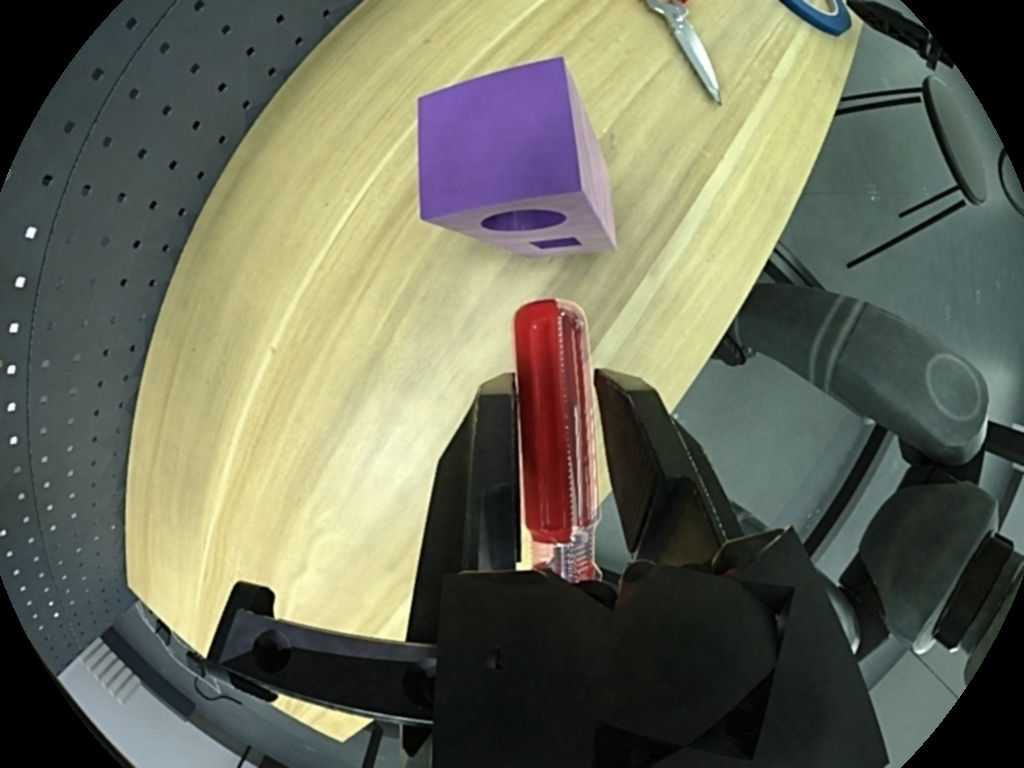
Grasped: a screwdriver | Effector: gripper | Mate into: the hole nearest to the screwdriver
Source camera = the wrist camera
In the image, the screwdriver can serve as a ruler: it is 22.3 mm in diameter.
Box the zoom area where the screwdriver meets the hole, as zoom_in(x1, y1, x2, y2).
zoom_in(220, 130, 730, 640)
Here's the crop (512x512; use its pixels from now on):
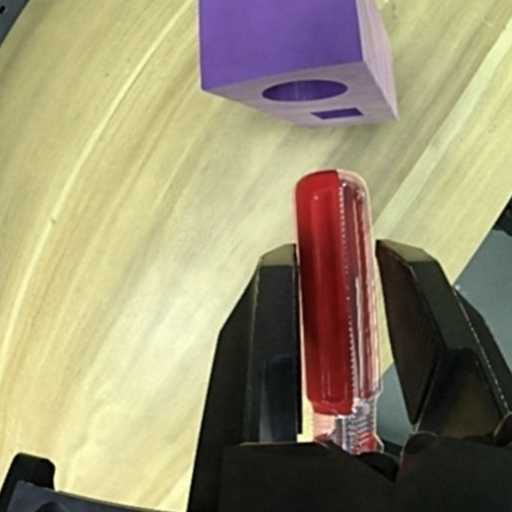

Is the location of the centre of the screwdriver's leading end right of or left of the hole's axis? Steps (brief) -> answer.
Leading end at (328, 176), hole at (304, 91)
Gap along the axis ≈ 24.7 mm
Pushed straight in, it lands at (321, 94)
Its miss has a component of 16.8 px right
Scale that way ≈ 3.48 px/mm
Offset = 16.8 / 3.48 = 4.8 mm
So: Right

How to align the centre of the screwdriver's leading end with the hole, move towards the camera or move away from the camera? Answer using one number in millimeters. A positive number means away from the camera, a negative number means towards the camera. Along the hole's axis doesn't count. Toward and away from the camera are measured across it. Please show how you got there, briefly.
Leading end at (328, 176), hole at (304, 91)
Gap along the axis ≈ 24.7 mm
Pushed straight in, it lands at (321, 94)
Its miss has a component of 3.9 px away from the camera
Scale that way ≈ 0.83 px/mm
Offset = 3.9 / 0.83 = 4.7 mm
So: -4.7

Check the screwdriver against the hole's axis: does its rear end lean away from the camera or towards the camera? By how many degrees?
Towards, 17°

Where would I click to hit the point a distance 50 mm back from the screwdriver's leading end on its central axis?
(340, 351)

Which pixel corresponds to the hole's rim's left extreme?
(261, 95)

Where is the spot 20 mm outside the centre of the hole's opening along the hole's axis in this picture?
(310, 160)

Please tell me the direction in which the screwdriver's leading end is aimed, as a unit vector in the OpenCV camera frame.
[-0.06, -0.99, 0.12]
